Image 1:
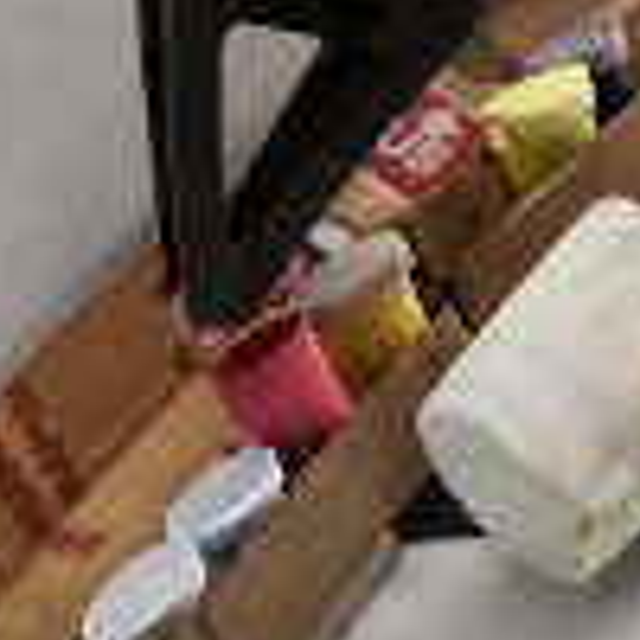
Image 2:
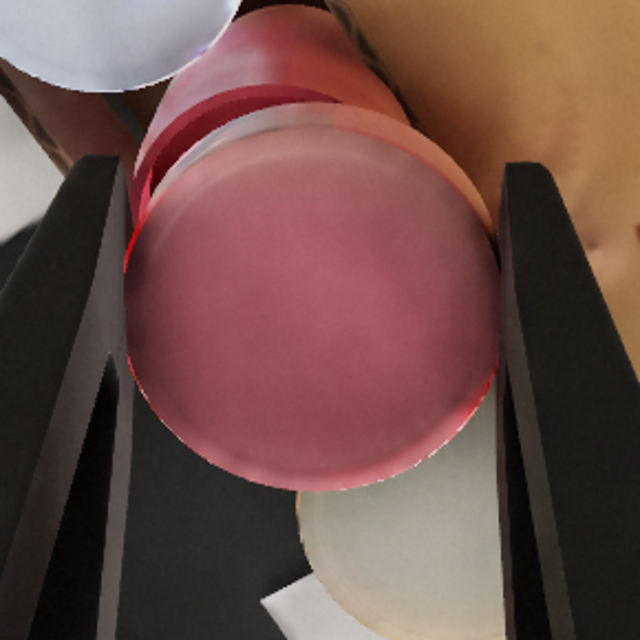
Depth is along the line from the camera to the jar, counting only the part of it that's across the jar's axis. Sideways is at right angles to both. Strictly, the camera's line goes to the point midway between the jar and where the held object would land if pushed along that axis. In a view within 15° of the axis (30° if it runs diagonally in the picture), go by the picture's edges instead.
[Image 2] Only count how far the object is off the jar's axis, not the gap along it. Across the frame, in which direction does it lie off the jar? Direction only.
right
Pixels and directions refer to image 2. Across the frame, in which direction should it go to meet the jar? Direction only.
left
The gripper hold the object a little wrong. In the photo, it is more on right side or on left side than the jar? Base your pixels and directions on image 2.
Right side
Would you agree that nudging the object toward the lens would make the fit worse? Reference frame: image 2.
No
